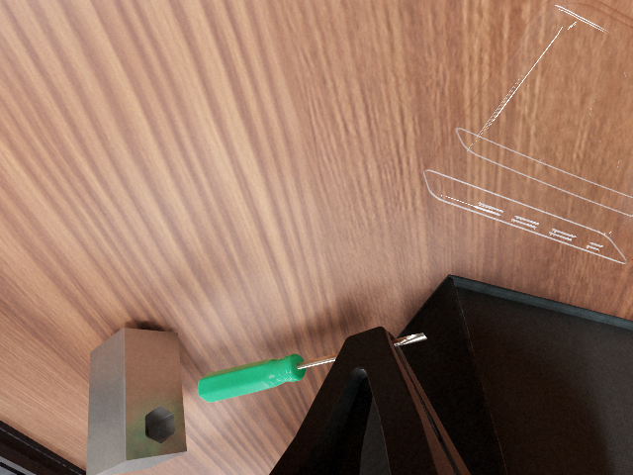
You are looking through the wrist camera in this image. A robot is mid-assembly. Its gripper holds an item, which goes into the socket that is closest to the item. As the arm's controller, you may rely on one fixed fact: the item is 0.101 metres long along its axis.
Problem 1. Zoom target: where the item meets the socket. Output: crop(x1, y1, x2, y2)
crop(90, 265, 300, 475)
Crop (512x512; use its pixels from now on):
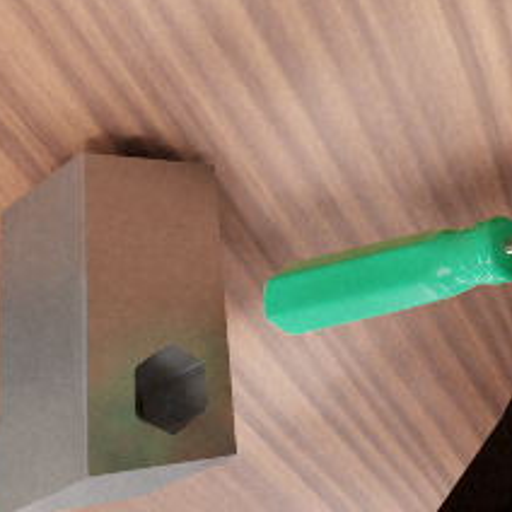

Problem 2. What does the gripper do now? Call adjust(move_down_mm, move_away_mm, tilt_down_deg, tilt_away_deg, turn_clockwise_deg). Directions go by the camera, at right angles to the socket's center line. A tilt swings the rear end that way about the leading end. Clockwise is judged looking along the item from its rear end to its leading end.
adjust(4.6, -15.2, -9, 1, 0)
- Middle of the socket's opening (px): [171, 388]
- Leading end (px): [280, 301]
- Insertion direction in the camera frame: [-0.74, 0.49, 0.46]
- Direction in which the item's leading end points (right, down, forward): [-0.79, 0.34, 0.51]
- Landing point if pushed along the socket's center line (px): [233, 326]
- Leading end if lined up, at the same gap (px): [220, 363]
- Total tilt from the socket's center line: 9.3 degrees
